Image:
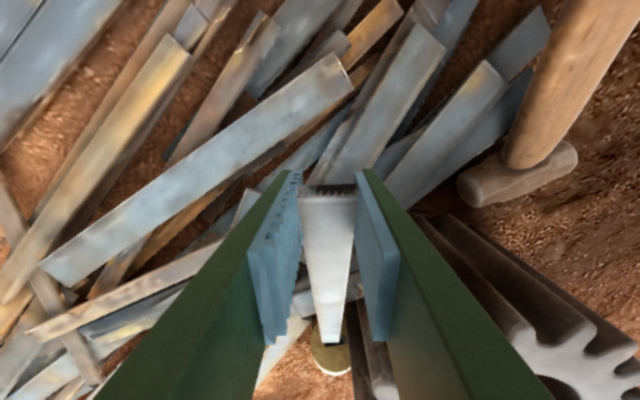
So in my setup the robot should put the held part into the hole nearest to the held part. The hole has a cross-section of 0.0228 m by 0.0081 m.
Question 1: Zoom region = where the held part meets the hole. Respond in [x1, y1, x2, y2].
[270, 300, 370, 400]
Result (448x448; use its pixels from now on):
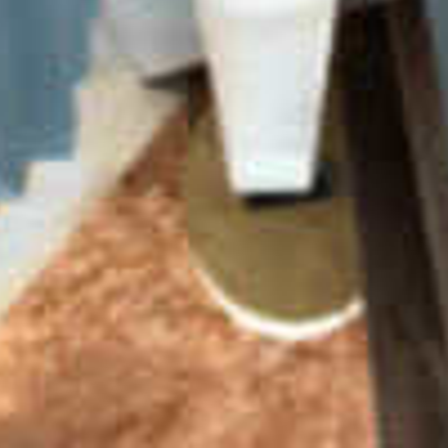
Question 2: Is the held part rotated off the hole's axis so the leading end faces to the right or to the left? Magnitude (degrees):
1° right
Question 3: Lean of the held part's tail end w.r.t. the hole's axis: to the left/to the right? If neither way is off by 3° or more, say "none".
none
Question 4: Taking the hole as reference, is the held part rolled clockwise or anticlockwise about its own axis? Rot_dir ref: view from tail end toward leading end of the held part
clockwise
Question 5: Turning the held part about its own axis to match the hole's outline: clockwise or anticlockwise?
anticlockwise
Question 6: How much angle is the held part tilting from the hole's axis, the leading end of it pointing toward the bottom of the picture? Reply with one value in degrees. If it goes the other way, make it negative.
-1
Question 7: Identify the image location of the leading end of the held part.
[270, 179]
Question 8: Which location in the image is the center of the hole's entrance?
[290, 184]
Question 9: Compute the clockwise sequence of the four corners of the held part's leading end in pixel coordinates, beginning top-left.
[231, 168], [309, 166], [311, 189], [231, 191]
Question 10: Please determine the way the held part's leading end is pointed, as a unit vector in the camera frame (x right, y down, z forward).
[0.04, 0.67, 0.74]
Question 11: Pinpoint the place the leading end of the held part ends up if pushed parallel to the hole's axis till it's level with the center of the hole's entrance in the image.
[270, 186]
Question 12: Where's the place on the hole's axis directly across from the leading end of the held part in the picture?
[291, 176]
